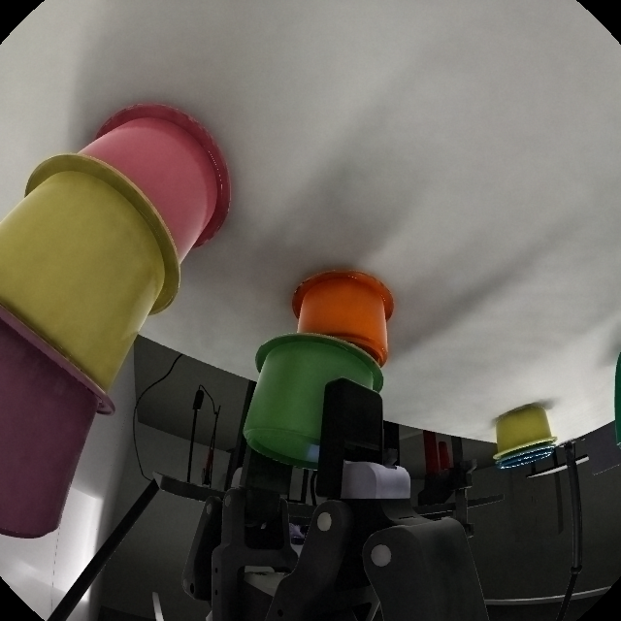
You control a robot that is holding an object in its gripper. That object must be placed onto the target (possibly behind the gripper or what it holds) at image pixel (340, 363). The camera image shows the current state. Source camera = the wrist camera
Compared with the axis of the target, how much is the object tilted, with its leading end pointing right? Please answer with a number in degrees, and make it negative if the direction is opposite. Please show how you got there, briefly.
Leading end at x=318, y=373
30 mm back along its center line: x=302, y=439
If it were straight, that would be at x=312, y=442
The difference has a component of 9.2 px left
At about 2.67 px/mm, that's 9.2 / 2.67 = 3.4 mm
Its tail end leans asin(3.4 / 30) = 7° that way, so its leading end points right
So: 7
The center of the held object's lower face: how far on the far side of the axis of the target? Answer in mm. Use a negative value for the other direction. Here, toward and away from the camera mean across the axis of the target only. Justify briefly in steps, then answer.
Leading end at x=318, y=373, target at x=340, y=363
Gap along the axis ≈ 5.8 mm
Pushed straight on, it lands at x=319, y=361
Its miss has a component of 0.8 px closer to the camera
Scale that way ≈ 1.11 px/mm
Offset = 0.8 / 1.11 = 0.7 mm
So: -0.7
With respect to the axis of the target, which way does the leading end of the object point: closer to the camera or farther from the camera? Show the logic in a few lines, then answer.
Leading end at x=318, y=373
30 mm back along its center line: x=302, y=439
If it were straight, that would be at x=312, y=442
The difference has a component of 1.6 px closer to the camera
At about 0.6 px/mm, that's 1.6 / 0.6 = 2.7 mm
Its tail end leans asin(2.7 / 30) = 5° that way, so its leading end points farther from the camera
So: Farther
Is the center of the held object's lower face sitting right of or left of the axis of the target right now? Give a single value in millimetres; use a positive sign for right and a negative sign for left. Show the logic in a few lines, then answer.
Leading end at x=318, y=373, target at x=340, y=363
Gap along the axis ≈ 5.8 mm
Pushed straight on, it lands at x=319, y=361
Its miss has a component of 21.2 px left
Scale that way ≈ 2.3 px/mm
Offset = 21.2 / 2.3 = 9.2 mm
So: -9.2
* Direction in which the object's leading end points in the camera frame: [0.21, -0.70, 0.69]
